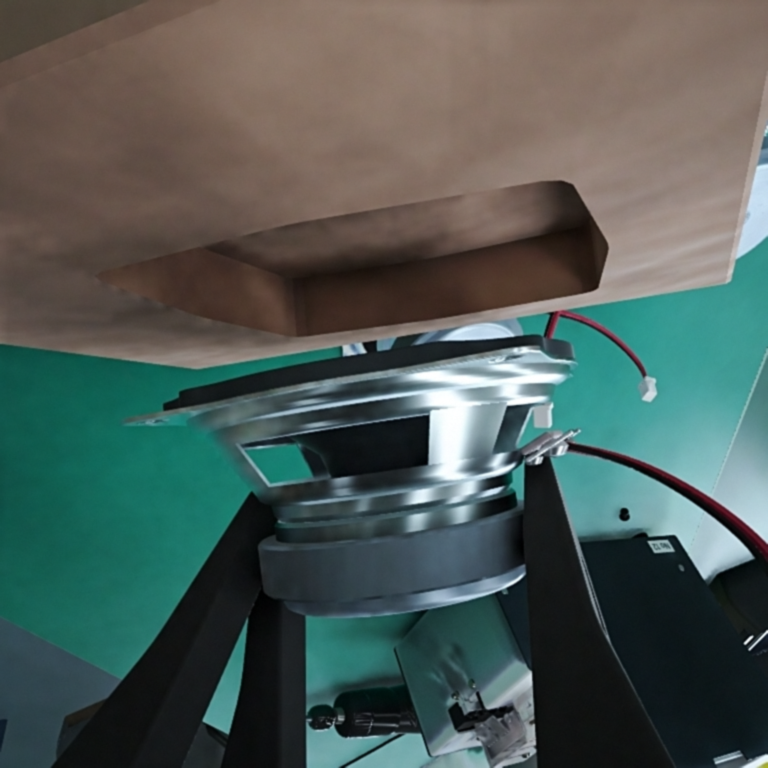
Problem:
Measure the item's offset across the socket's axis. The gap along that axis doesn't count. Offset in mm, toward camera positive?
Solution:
-7.2 mm
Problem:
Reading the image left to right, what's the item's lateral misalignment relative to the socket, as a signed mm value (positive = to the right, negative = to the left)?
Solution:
-2.9 mm
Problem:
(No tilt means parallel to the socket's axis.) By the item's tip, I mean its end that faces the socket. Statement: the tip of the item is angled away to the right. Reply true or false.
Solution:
false
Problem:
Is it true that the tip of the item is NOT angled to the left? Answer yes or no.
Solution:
no
